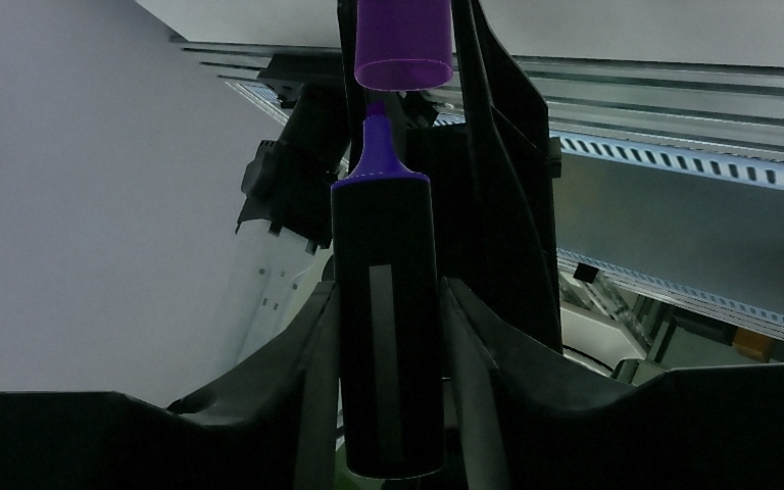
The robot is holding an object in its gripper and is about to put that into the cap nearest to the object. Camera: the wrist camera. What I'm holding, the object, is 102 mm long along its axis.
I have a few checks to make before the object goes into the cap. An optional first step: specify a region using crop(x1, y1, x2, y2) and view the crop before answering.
crop(260, 0, 530, 270)
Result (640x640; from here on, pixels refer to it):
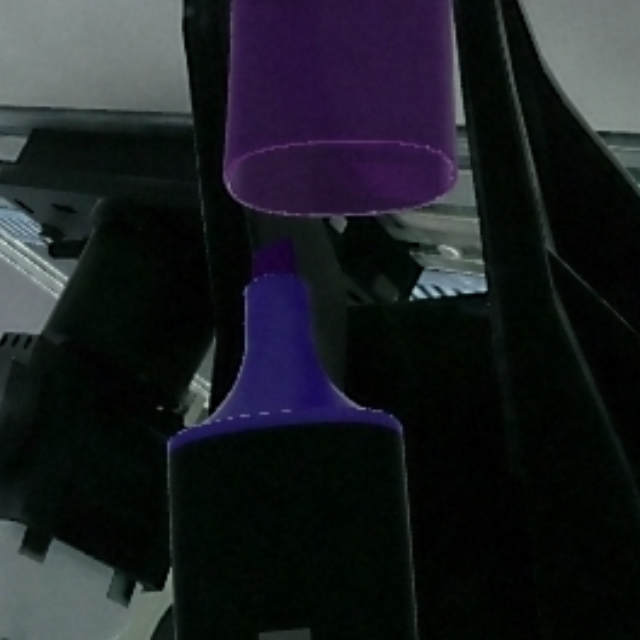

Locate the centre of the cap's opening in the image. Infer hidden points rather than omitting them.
(340, 180)

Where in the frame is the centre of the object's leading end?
(274, 240)

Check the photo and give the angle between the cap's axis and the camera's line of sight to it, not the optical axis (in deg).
59°

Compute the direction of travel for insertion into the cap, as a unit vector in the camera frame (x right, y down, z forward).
[0.01, -0.97, 0.26]

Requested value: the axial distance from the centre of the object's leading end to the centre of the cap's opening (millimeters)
2.2 mm

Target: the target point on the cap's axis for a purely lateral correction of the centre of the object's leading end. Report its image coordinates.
(340, 196)

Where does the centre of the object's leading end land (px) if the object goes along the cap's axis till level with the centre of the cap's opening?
(274, 224)

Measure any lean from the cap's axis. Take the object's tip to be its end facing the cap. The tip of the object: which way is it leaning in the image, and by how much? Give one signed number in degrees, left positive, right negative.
4°

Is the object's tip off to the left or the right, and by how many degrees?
The left, 4°

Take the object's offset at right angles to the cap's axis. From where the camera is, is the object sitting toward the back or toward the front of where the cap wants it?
back

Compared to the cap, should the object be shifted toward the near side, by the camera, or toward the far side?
Toward the near side, 10.2 mm.

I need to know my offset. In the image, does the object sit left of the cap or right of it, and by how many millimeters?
Left of it, 7.8 mm

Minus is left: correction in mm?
7.8 mm
